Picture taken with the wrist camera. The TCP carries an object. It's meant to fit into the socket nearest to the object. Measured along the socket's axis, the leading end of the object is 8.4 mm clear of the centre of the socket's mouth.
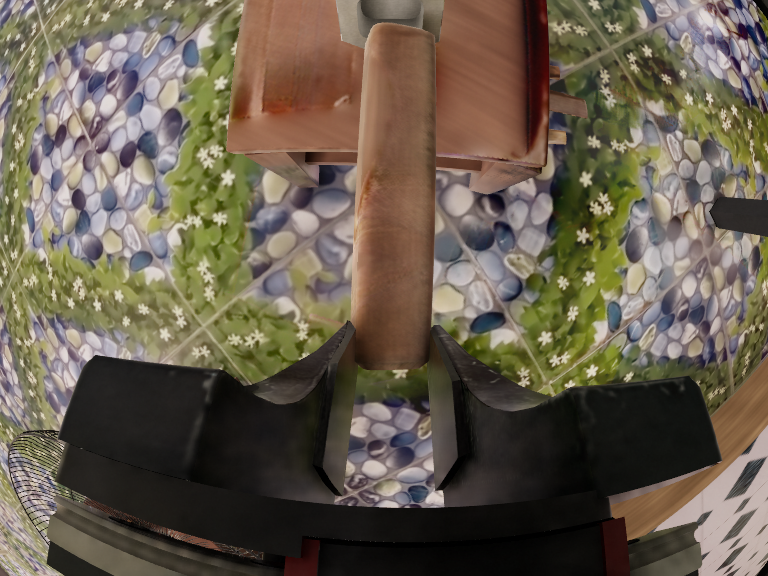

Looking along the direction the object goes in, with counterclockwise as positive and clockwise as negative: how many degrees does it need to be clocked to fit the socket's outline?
15.9°
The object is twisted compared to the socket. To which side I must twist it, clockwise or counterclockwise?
Counterclockwise
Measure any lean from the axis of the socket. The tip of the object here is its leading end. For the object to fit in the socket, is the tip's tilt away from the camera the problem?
No
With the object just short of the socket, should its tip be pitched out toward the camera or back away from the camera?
Back away from the camera
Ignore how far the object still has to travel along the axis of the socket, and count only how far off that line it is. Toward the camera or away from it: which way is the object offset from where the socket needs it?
Away
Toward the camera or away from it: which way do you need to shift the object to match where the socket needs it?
Toward
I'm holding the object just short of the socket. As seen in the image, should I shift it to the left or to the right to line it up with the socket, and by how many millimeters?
To the left, 4.4 mm
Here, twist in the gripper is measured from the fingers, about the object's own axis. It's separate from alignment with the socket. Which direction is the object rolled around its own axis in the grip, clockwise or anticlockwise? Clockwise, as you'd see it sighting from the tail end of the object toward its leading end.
clockwise
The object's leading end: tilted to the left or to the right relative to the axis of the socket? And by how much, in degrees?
0.5° right
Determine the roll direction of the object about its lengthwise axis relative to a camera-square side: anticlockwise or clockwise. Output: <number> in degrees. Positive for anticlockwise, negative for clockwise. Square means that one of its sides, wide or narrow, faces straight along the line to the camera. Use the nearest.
-15.7
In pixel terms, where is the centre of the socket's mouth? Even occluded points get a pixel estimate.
(390, 18)
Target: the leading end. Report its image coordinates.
(399, 38)
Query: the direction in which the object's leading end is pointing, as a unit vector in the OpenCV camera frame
[0.03, -1.00, -0.01]
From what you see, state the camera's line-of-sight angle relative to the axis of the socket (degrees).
34.7
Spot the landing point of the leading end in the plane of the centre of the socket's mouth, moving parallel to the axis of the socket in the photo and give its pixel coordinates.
(399, 28)
